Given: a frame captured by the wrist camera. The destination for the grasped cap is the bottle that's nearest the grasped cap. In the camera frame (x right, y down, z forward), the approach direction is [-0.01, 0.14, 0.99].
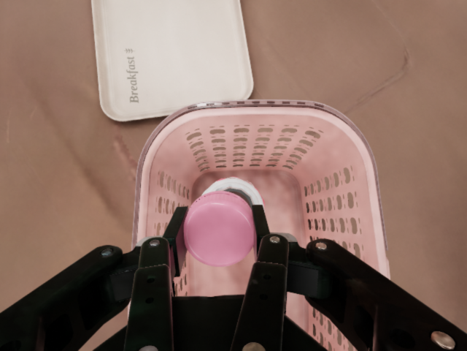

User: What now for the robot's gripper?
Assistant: Swing the grasped cap's upper end 23° up in the image, pivoting on its bottom. Move the grasped cap 6.9 mm right and 7.7 mm up in the image. Then guide it straight on.
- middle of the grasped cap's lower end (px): (220,223)
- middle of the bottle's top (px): (231,210)
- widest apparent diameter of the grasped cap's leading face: 68 px
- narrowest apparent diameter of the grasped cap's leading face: 62 px
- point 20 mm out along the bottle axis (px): (232,209)
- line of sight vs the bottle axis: 1°
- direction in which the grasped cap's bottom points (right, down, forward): [0.00, -0.27, 0.96]
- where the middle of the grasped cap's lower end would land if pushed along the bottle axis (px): (221,222)
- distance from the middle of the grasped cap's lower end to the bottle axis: 10.3 mm
